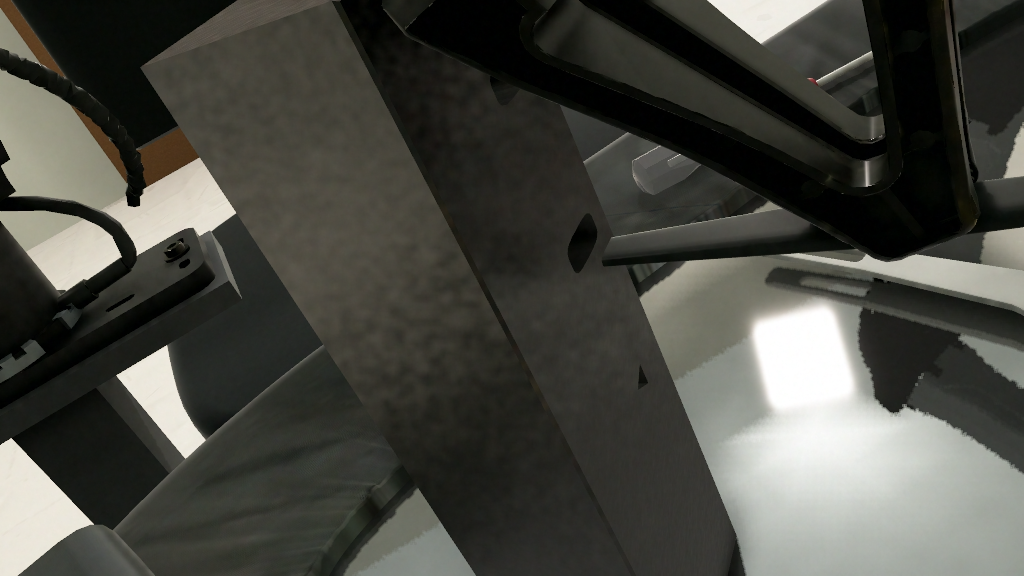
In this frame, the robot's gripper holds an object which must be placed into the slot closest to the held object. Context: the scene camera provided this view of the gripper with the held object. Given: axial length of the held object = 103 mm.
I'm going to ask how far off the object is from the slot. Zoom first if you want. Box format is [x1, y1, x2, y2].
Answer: [510, 70, 850, 410]
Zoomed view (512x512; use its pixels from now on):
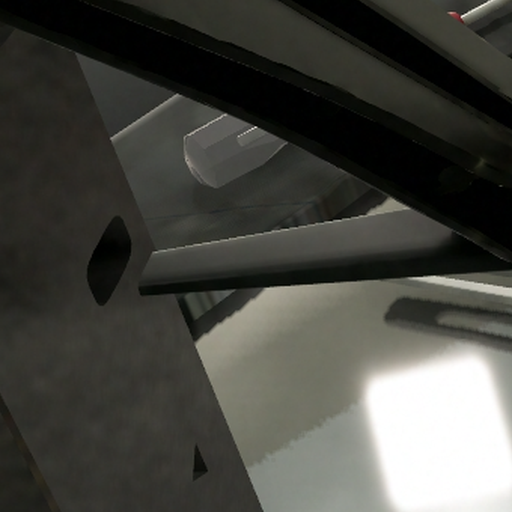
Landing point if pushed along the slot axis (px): [97, 279]
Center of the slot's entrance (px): [109, 259]
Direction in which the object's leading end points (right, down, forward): [-0.86, 0.09, 0.51]
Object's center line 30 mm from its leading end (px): [416, 240]
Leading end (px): [147, 273]
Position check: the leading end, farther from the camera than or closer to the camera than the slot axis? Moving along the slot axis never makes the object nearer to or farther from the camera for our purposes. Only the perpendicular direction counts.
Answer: Closer
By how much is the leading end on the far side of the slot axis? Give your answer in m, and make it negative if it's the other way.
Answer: -0.0037
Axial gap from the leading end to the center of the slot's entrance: 0.0064 m
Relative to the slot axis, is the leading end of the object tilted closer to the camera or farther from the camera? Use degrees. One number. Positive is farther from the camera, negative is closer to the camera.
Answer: -1
